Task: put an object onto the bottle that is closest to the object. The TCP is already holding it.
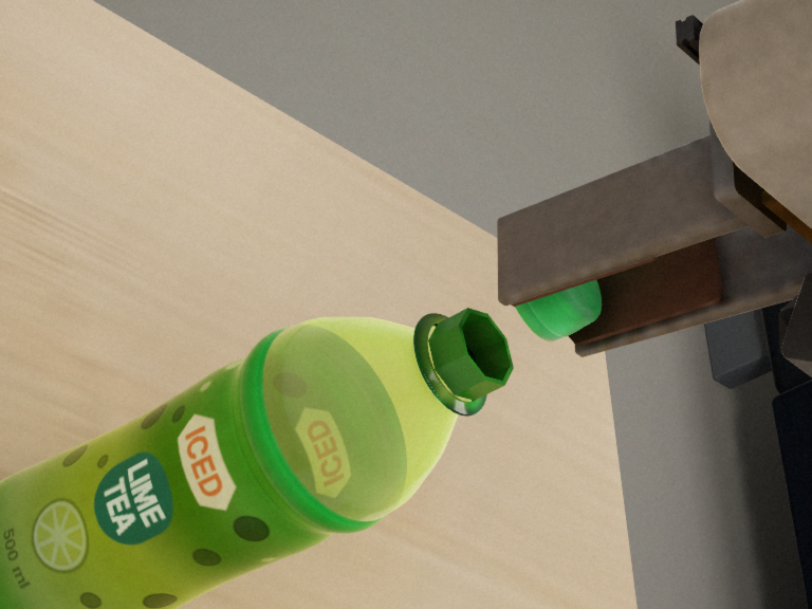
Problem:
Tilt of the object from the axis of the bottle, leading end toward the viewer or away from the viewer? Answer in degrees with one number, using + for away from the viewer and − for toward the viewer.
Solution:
-7.1

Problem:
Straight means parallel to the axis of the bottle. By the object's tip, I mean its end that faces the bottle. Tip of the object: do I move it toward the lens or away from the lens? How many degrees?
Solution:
Away from the lens, 7.1°

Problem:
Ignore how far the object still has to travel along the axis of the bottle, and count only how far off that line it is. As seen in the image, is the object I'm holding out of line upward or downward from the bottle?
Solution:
upward

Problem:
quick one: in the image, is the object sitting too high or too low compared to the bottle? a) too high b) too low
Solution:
a

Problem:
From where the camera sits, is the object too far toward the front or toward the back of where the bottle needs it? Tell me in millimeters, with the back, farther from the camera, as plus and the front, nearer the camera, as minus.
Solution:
+4.9 mm

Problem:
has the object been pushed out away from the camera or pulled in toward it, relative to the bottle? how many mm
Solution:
pushed out away from the camera, 4.9 mm

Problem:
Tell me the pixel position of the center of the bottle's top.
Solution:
x=486, y=346

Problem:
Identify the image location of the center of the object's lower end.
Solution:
x=531, y=295

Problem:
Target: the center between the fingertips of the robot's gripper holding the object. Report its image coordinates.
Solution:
x=541, y=288

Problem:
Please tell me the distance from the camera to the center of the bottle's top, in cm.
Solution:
70.4 cm

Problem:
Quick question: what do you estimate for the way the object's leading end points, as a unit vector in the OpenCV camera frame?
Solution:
[-0.80, 0.43, 0.42]

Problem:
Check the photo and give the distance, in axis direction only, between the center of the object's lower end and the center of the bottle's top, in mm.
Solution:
18.0 mm

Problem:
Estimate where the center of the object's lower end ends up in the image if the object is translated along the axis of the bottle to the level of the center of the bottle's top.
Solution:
x=483, y=320
